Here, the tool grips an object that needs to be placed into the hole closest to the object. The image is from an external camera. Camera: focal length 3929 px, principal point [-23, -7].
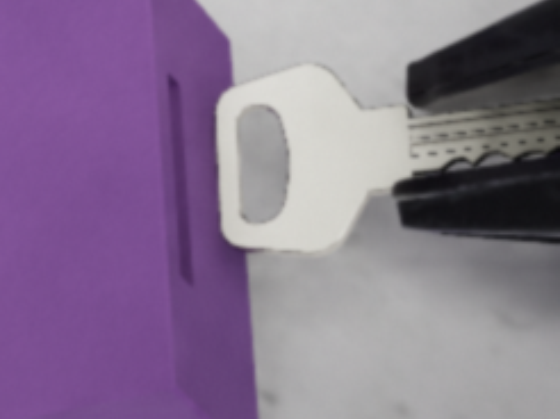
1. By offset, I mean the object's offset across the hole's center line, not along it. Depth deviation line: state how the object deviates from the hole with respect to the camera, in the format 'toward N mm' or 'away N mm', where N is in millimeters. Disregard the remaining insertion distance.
away 13.8 mm
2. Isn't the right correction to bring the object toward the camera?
Yes
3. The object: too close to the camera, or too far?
Too far
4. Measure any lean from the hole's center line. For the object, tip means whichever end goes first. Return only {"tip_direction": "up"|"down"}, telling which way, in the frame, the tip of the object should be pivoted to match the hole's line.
{"tip_direction": "down"}
